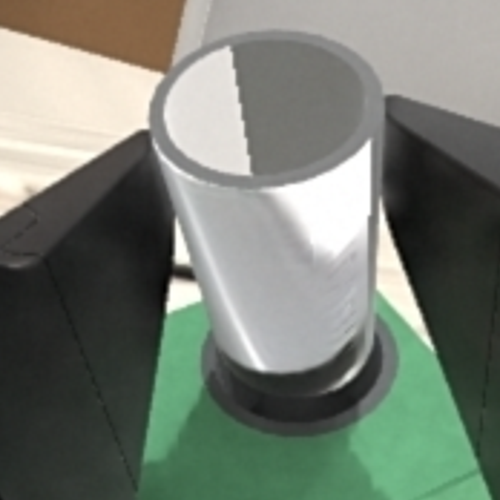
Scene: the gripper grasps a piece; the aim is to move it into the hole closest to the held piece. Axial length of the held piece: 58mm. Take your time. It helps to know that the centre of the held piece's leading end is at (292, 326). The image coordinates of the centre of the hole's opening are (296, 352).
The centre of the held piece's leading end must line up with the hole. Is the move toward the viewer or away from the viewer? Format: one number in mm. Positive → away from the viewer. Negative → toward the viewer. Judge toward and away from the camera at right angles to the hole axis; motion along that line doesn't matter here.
3.0
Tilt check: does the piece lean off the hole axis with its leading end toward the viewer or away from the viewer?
away
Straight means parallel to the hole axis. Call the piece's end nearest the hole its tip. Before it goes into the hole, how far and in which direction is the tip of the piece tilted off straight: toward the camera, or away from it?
11° away from the camera
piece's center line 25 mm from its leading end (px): (282, 250)
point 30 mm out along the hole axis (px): (282, 248)
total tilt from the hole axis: 11°
